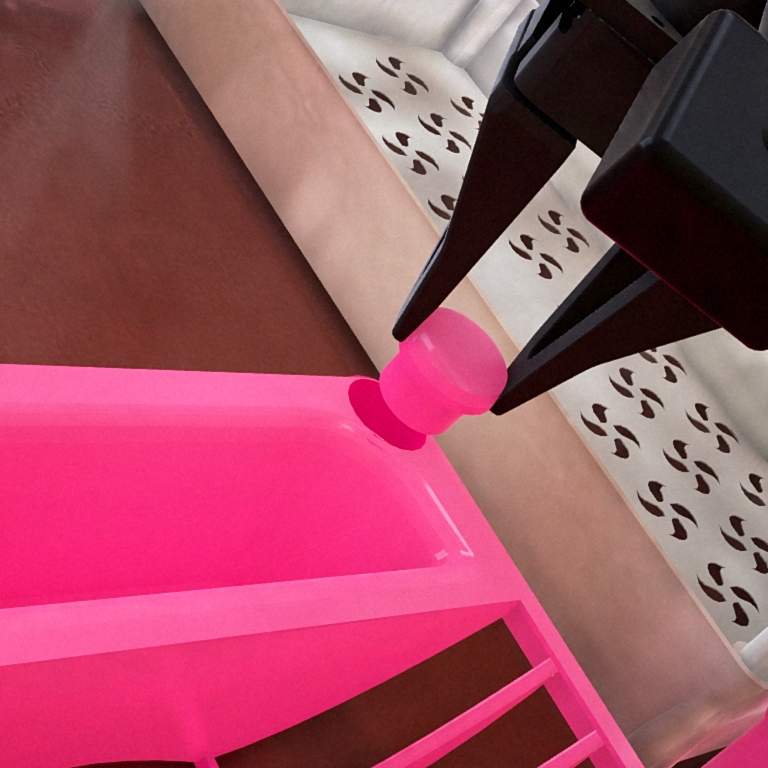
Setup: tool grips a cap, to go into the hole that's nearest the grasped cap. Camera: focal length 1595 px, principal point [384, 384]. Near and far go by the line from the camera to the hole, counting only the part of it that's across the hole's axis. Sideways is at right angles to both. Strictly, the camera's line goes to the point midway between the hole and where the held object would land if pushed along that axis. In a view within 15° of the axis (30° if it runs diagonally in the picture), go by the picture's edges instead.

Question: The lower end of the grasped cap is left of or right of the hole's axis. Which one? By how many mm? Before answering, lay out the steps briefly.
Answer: Lower end at [415, 398], hole at [387, 414]
Gap along the axis ≈ 8.7 mm
Pushed straight in, it lands at [396, 421]
Its miss has a component of 10.8 px right
Scale that way ≈ 3.96 px/mm
Offset = 10.8 / 3.96 = 2.7 mm
So: 2.7 mm right
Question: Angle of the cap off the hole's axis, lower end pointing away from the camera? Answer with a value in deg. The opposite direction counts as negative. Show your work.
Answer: If it were straight, the cap would be seen about 61° from end-on
It's seen about 54° from end-on
Its tail end leans 61 - 54 = 7° towards the camera, so its lower end points away from the camera
So: 7
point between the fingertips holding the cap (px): [447, 366]
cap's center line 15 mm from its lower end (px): [450, 363]
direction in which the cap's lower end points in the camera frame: [-0.56, 0.58, 0.59]
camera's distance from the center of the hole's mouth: 40.3 cm
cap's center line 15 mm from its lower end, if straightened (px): [451, 358]
